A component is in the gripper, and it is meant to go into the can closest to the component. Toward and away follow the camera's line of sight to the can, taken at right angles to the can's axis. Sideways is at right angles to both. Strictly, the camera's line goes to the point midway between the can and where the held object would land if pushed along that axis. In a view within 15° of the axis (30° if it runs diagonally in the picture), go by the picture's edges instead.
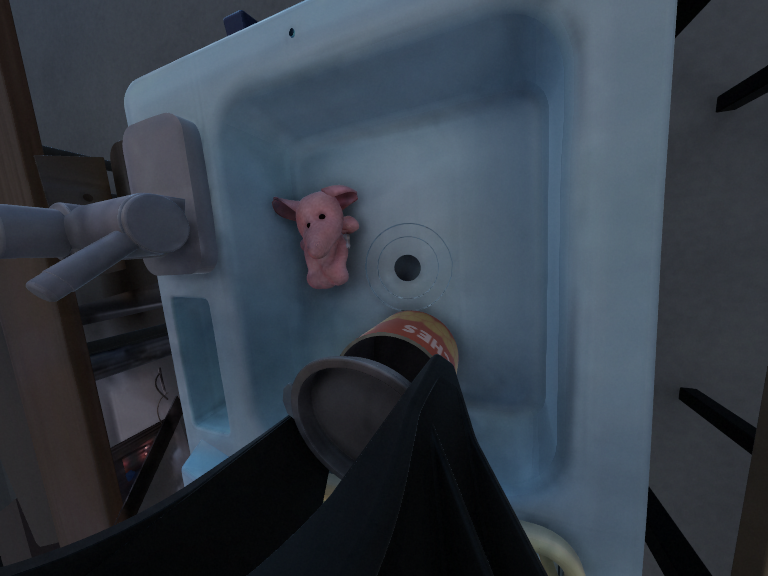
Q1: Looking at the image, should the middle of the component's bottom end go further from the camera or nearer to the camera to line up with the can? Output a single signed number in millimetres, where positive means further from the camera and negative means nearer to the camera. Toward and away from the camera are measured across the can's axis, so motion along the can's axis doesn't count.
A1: 3
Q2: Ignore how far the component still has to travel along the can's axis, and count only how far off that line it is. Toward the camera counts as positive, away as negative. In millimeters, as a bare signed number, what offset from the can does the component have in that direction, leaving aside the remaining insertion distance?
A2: 3
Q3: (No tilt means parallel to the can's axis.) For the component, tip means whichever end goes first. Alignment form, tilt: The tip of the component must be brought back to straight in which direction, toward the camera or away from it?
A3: The tip must be brought back 11° away from the camera.
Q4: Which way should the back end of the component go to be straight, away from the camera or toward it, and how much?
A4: Toward the camera, 11 degrees.
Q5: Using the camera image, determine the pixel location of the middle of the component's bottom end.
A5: (369, 418)
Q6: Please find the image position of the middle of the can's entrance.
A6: (388, 392)
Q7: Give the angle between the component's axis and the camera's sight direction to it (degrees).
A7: 52
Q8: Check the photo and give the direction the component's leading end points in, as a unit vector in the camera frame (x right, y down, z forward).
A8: [0.40, -0.32, 0.86]
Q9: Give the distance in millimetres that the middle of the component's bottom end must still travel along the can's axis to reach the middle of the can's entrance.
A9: 26 mm
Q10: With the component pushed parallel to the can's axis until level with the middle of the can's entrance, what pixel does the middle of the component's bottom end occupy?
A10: (389, 387)
